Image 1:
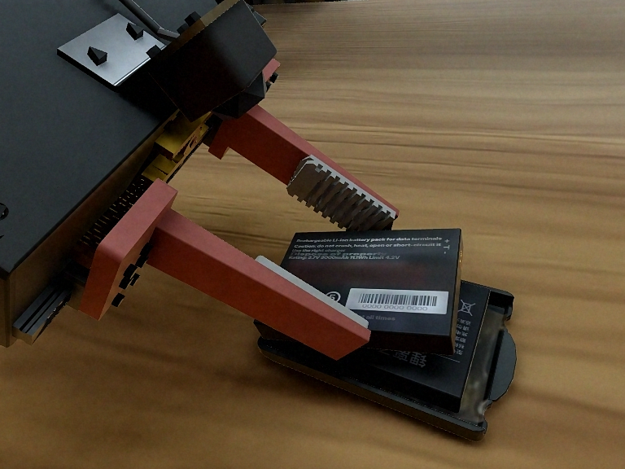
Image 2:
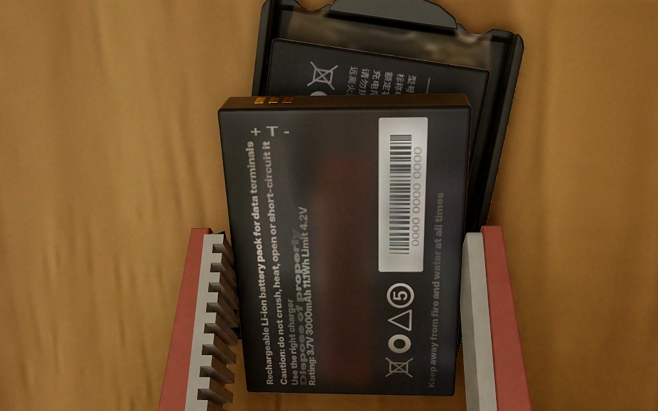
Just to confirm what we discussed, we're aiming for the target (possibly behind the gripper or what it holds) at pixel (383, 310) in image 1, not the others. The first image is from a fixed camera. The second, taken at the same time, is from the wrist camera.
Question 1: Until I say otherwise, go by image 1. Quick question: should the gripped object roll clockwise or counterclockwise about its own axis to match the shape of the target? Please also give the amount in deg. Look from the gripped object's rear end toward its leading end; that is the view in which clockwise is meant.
clockwise, 9°
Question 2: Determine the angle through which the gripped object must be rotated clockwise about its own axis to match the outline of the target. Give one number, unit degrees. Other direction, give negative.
9
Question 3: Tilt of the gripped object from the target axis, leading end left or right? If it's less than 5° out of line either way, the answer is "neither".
right
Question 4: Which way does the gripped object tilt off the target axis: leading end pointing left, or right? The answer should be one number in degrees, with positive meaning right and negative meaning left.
10
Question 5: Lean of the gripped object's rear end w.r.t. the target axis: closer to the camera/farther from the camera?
farther
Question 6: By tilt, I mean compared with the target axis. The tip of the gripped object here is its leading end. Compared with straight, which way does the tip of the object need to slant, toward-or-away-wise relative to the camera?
Away from the camera
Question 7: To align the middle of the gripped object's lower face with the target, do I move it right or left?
right
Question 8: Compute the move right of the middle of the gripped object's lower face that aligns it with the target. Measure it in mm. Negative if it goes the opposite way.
7
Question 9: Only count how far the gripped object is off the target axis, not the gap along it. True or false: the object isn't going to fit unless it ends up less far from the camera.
True
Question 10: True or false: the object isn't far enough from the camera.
False
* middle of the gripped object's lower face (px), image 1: (364, 292)
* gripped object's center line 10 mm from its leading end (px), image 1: (358, 274)
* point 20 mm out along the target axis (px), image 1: (382, 274)
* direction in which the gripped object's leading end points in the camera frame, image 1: [0.30, 0.74, 0.61]
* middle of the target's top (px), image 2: (356, 204)
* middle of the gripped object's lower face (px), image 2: (348, 244)
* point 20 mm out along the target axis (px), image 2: (352, 228)
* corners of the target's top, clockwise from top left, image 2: (270, 36), (493, 69), (434, 357), (236, 323)
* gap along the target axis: 6 mm
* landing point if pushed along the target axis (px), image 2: (349, 236)
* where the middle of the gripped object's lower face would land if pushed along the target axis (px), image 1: (365, 303)
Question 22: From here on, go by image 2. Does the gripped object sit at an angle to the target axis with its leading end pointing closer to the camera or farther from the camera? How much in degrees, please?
closer, 10°
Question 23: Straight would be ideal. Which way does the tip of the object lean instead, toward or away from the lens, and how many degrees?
Toward the lens, 10°
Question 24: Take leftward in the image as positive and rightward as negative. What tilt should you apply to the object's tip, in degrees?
-2°
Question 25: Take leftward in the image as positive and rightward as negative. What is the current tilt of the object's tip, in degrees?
2°
